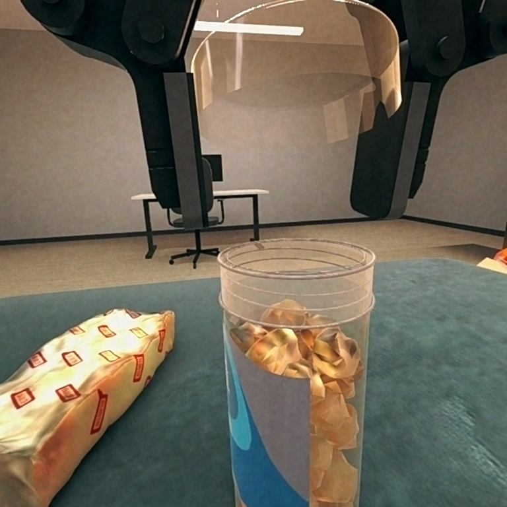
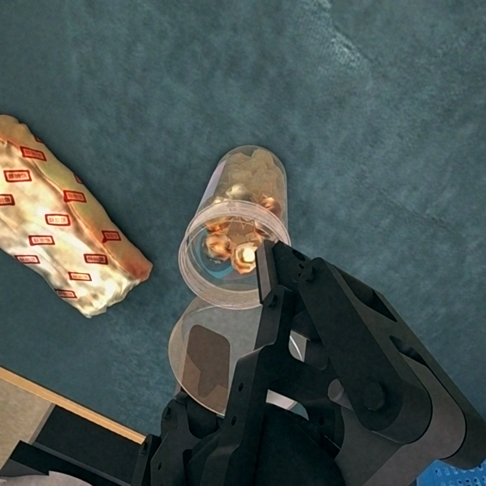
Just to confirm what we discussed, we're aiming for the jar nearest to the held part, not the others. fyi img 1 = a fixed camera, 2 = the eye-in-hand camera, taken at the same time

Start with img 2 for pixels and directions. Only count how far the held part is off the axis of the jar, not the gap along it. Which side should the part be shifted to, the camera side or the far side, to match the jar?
The camera side, 9.7 mm.
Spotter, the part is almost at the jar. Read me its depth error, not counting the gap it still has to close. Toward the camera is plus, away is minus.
-9.7 mm
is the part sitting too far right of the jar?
yes
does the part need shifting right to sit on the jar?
no
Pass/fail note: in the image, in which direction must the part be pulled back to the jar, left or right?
Left
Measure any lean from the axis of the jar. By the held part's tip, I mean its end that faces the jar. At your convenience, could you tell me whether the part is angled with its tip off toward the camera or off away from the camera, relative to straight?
Away
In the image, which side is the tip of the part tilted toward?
Right
